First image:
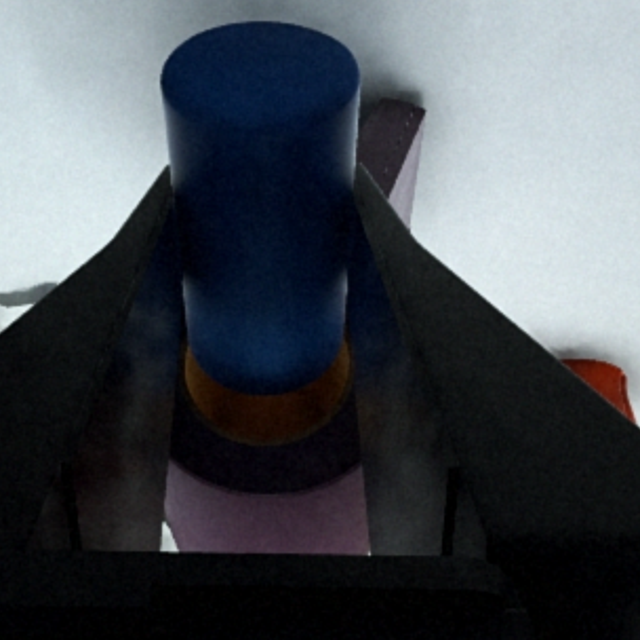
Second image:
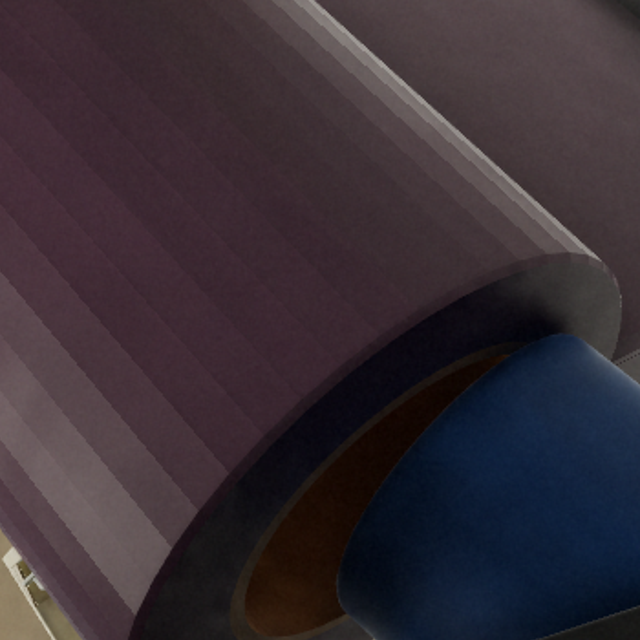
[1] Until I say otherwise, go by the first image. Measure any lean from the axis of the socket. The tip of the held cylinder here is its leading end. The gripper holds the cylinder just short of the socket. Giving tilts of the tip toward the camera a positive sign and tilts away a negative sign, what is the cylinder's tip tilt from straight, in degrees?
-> +5°

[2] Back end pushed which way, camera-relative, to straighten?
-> Toward the camera.

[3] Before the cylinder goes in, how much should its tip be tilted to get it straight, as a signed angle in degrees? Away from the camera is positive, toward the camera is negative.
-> +5°

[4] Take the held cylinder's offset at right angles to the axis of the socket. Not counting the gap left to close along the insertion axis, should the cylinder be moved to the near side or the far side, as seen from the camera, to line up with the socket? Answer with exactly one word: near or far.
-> near
